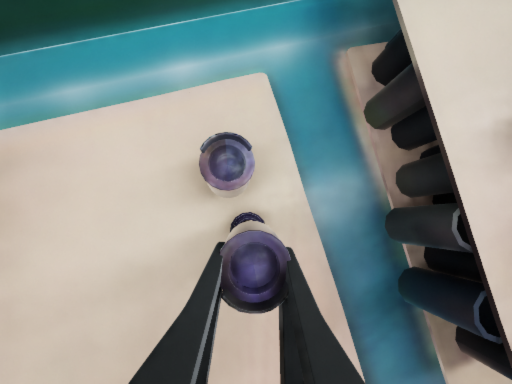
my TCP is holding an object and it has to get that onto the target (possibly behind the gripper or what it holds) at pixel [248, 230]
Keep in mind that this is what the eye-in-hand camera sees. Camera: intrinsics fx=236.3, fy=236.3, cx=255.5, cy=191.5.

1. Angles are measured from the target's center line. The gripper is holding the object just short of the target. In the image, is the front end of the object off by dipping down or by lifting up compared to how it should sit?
up

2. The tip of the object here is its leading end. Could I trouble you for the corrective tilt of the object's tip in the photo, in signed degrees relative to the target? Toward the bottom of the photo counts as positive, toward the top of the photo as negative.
+4.9°

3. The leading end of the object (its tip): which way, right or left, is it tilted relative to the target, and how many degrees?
Right, 3.7°

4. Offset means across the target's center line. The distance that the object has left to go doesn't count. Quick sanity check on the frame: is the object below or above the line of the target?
Below

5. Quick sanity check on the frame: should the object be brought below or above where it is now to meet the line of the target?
Above
